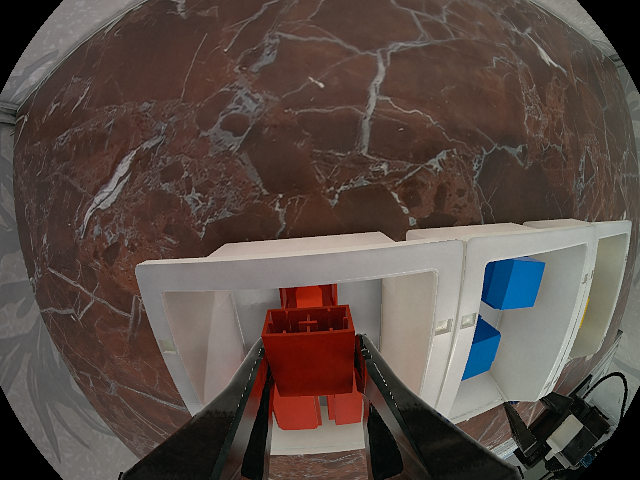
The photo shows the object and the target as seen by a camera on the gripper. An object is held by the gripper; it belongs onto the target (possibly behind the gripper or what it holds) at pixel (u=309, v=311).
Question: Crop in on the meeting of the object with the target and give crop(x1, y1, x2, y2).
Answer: crop(240, 230, 430, 420)
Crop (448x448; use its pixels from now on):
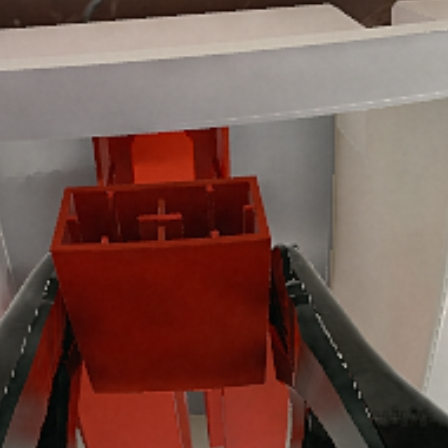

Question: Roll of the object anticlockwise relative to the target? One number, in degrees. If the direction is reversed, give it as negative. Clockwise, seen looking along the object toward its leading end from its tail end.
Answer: 0.8

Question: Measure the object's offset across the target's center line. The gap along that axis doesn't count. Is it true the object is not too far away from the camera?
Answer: Yes

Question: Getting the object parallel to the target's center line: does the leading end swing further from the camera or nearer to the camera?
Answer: further

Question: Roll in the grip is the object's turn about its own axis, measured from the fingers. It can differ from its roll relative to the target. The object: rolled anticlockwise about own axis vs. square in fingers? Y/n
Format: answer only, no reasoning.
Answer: yes

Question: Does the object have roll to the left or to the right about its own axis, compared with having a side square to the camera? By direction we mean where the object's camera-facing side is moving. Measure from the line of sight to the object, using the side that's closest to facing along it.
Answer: left

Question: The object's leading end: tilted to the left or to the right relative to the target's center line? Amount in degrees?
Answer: right, 1.2°

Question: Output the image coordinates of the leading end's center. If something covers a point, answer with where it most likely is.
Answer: (169, 264)

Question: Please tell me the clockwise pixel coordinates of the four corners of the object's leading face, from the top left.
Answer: (64, 186), (256, 174), (255, 322), (99, 331)

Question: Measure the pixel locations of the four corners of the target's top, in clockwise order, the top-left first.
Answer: (86, 101), (228, 91), (234, 267), (109, 276)

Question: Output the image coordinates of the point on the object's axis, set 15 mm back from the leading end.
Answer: (170, 326)

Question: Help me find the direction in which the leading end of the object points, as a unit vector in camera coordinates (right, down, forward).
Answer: [-0.04, -0.35, 0.94]

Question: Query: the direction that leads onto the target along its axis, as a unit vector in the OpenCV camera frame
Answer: [-0.06, -0.18, 0.98]

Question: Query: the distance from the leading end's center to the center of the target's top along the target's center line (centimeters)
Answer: 3.5 cm

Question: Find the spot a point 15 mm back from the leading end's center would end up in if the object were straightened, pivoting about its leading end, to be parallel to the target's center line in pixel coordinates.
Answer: (171, 315)

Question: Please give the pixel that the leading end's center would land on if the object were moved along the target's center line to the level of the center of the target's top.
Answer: (165, 182)
